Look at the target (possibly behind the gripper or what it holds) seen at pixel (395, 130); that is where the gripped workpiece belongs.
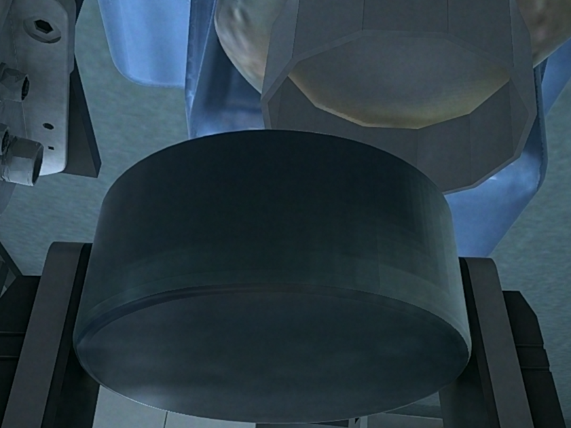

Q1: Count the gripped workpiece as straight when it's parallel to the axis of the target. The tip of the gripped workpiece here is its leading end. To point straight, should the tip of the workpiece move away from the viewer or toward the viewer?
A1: toward

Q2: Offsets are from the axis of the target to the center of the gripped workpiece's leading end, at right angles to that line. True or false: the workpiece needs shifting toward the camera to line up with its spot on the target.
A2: False

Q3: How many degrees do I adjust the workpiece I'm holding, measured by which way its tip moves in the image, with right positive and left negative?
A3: 5°

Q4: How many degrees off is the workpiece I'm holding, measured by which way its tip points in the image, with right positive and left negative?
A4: -5°

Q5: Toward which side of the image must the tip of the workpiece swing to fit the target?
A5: Right

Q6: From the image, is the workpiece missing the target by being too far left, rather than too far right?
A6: Yes
